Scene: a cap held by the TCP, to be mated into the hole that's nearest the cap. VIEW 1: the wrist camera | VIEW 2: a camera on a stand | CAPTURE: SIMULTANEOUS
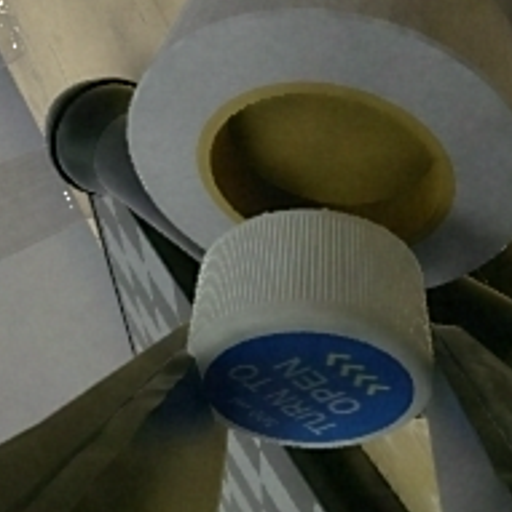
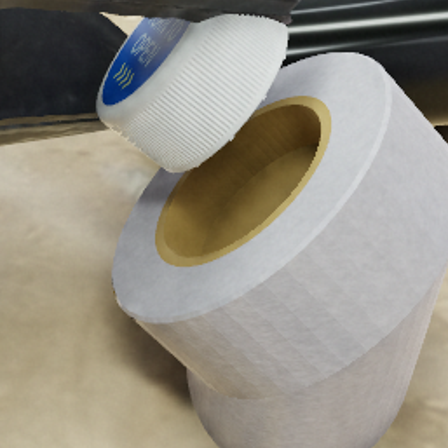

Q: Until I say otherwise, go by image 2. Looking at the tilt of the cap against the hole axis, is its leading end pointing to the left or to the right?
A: right

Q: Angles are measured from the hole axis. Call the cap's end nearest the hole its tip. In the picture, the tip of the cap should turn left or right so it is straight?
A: left

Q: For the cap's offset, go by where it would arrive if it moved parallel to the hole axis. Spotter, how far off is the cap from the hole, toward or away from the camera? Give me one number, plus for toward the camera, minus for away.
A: -9.2 mm
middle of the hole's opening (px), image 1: [321, 180]
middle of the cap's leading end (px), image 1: [310, 282]
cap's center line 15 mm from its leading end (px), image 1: [308, 389]
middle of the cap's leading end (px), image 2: [223, 96]
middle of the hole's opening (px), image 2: [239, 178]
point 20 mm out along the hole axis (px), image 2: [155, 93]
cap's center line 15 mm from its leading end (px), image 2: [152, 41]
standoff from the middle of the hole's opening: 8.2 mm
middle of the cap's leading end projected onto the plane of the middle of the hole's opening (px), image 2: [255, 129]
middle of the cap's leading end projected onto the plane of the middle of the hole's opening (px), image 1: [319, 233]

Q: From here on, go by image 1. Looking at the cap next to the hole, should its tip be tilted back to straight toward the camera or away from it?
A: Its tip should be tilted back toward the camera.

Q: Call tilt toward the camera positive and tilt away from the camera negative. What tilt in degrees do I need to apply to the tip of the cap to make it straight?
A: +4°
